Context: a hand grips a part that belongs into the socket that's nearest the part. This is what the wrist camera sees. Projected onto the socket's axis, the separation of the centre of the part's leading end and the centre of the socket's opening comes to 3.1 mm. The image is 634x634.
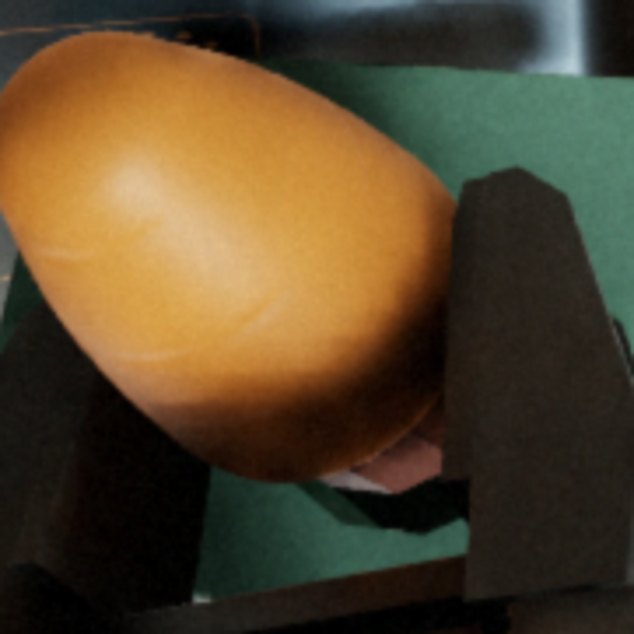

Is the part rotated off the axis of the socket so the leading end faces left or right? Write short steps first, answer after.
Leading end at (388, 357)
50 mm back along its center line: (172, 186)
If it were straight, that would be at (249, 262)
The difference has a component of 88.2 px left
At about 11.53 px/mm, that's 88.2 / 11.53 = 7.6 mm
Its rear end leans asin(7.6 / 50) = 9° that way, so its leading end points right
Answer: Right

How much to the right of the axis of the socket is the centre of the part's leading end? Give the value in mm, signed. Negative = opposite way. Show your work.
Leading end at (388, 357), socket at (404, 370)
Gap along the axis ≈ 3.1 mm
Pushed straight in, it lands at (394, 361)
Its miss has a component of 10.4 px left
Scale that way ≈ 8.02 px/mm
Offset = 10.4 / 8.02 = 1.3 mm
Answer: -1.3

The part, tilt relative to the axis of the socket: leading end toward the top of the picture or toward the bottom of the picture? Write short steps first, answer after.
Leading end at (388, 357)
50 mm back along its center line: (172, 186)
If it were straight, that would be at (249, 262)
The difference has a component of 84.2 px toward the top of the picture
At about 11.71 px/mm, that's 84.2 / 11.71 = 7.2 mm
Its rear end leans asin(7.2 / 50) = 8° that way, so its leading end points toward the bottom of the picture
Answer: Down

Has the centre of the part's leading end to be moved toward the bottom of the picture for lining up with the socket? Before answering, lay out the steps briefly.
Leading end at (388, 357), socket at (404, 370)
Gap along the axis ≈ 3.1 mm
Pushed straight in, it lands at (394, 361)
Its miss has a component of 9.1 px toward the top of the picture
Scale that way ≈ 8.24 px/mm
Offset = 9.1 / 8.24 = 1.1 mm
Answer: Yes
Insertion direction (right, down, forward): [0.16, 0.31, 0.94]
